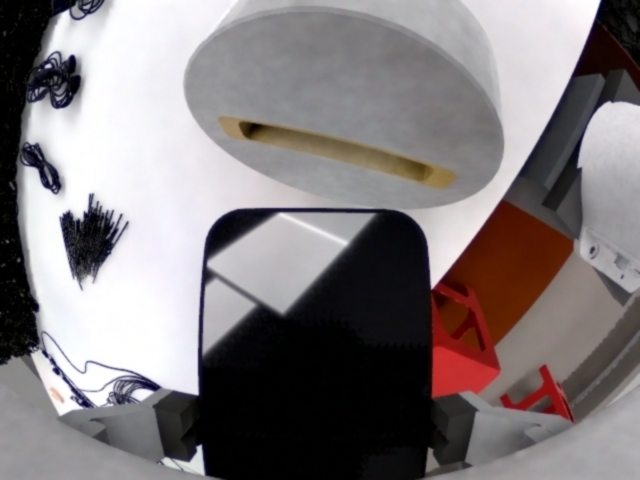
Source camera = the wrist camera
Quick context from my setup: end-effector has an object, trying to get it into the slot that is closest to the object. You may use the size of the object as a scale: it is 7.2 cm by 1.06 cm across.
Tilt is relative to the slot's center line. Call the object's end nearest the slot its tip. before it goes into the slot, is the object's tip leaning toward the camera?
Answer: no
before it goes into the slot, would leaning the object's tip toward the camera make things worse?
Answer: no
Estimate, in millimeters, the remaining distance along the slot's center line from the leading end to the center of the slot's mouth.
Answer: 26.1 mm
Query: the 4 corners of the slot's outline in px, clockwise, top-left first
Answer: (236,120), (436,168), (424,182), (244,138)
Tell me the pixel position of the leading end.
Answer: (316,211)
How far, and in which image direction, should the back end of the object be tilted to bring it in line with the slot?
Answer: 14° to the left
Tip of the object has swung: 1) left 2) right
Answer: 1
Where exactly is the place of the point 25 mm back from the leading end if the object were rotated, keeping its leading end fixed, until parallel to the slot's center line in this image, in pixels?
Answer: (295,285)
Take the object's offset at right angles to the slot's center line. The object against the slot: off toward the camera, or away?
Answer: toward the camera
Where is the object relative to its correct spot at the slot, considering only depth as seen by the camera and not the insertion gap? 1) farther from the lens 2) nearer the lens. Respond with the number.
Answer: 2
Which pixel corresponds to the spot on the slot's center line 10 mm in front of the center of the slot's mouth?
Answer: (326,172)
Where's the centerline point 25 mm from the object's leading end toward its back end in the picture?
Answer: (315,287)
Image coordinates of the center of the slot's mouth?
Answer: (333,148)
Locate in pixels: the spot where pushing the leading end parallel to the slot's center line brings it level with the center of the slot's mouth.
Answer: (335,144)
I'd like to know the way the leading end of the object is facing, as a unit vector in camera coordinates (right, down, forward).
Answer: [0.01, -0.96, 0.28]
